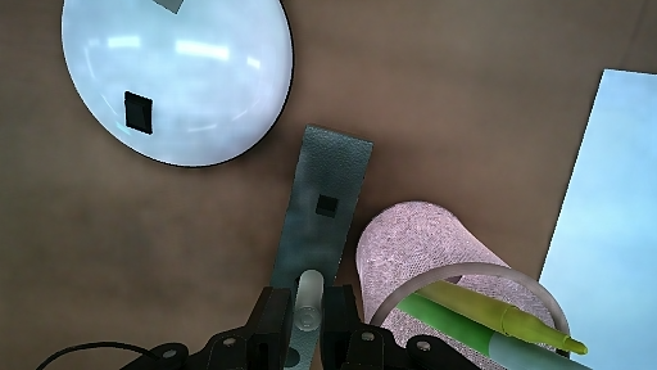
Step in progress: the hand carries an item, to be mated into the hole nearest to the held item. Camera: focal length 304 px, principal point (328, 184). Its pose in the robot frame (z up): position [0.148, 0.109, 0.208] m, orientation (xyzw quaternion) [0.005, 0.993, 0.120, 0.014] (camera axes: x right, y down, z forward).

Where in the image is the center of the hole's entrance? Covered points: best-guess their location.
(306, 287)

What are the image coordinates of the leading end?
(311, 280)

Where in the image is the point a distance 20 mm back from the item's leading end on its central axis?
(309, 298)

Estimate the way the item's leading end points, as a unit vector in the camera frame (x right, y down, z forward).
[0.01, -0.22, 0.97]

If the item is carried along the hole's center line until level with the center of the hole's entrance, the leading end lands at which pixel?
(312, 278)

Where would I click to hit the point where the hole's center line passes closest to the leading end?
(305, 289)

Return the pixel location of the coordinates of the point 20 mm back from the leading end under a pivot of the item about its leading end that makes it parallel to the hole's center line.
(309, 298)

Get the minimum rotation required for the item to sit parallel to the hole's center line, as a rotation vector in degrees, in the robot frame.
[-1, 1, 0]

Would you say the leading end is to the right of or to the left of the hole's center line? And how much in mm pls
Right, 3.1 mm

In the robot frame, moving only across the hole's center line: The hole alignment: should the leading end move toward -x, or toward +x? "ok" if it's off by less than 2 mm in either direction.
+x

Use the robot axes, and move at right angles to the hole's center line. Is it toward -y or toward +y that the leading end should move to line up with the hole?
+y

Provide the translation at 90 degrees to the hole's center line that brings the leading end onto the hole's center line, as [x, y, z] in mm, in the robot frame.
[4.2, 6.6, 0.0]

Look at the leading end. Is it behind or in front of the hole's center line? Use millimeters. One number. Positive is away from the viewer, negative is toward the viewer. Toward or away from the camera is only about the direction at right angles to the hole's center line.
-7.2

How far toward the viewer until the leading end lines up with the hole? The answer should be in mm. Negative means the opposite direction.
-7.2
